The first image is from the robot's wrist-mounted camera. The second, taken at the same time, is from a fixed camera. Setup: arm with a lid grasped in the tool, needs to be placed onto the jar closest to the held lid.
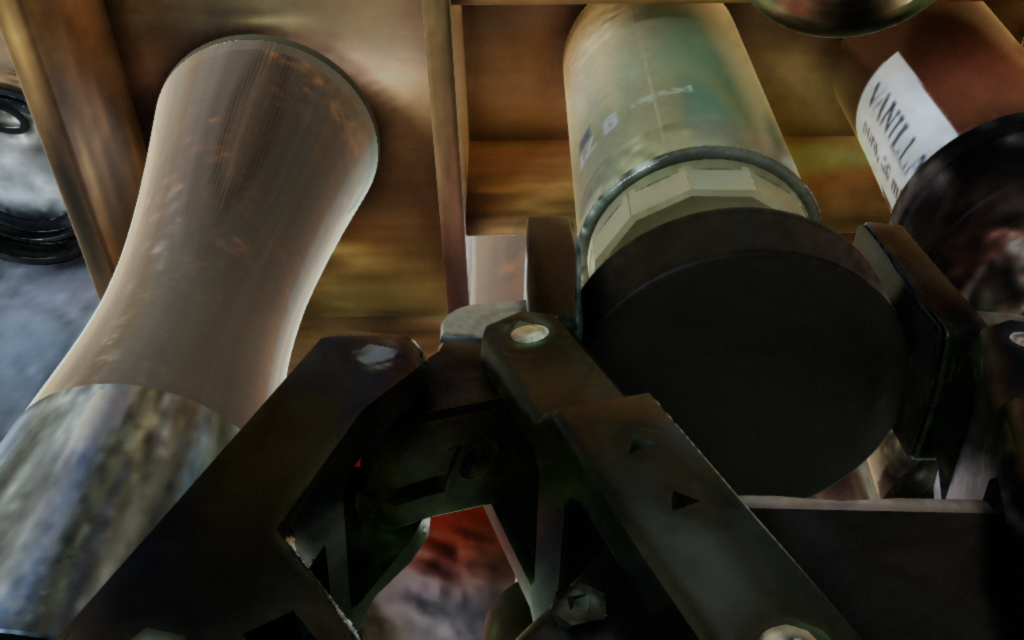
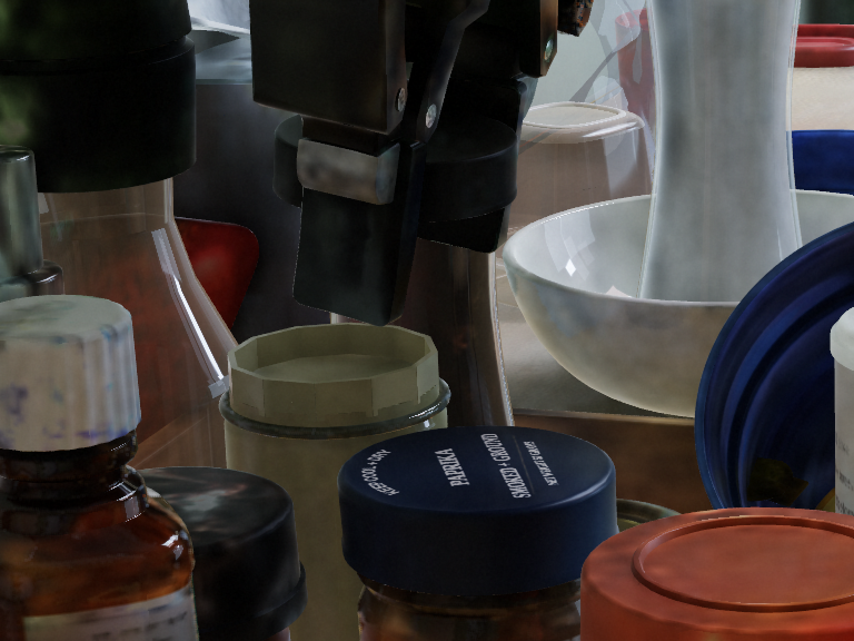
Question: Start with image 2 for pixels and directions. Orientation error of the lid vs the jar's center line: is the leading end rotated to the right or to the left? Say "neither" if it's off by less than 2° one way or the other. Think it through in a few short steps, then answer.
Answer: Leading end at (394, 189)
10 mm back along its center line: (396, 141)
If it were straight, that would be at (392, 141)
The difference has a component of 3.4 px to the right
At about 4.92 px/mm, that's 3.4 / 4.92 = 0.7 mm
Its back end leans asin(0.7 / 10) = 4° that way, so its leading end points to the left
Answer: left
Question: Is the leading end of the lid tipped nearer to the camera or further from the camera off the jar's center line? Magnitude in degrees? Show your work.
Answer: If it were straight, the lid would be seen about 77° from end-on
It's seen about 75° from end-on
Its back end leans 77 - 75 = 2° nearer to the camera, so its leading end points further from the camera
Answer: further, 2°
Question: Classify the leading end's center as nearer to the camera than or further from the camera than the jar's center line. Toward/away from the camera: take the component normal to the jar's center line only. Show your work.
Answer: Image 2: leading end at (394, 189), jar at (332, 351)
Image 1: leading end at (722, 349), jar at (705, 285)
Let g be the gap along the axis, d the offset away from image 2's camera, and s the offset to the right in image 2
s ≈ 14.5 mm
In image 2 it looks 32.4 mm out along the axis: 0.96 g + 0.28 d = 32.4
In image 1 it looks 0.1 mm across the axis (right is positive): -0.99 d - 0.1 s = 0.1
Solving: g = 34.2 mm, d = -1.6 mm
Answer: nearer
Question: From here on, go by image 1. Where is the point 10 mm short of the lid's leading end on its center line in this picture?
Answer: (734, 390)
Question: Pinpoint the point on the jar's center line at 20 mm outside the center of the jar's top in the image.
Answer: (722, 355)
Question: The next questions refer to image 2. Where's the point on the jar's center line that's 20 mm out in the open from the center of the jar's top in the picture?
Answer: (327, 258)
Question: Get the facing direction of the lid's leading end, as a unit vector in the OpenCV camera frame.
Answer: [-0.03, 0.95, 0.31]
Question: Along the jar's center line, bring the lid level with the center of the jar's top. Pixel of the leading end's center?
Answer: (402, 350)
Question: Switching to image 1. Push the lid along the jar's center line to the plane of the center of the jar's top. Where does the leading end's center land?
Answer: (691, 224)
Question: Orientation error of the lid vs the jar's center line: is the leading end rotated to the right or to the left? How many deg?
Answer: left, 2°
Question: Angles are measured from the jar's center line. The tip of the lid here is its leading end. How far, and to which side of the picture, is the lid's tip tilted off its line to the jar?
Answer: 2° to the left
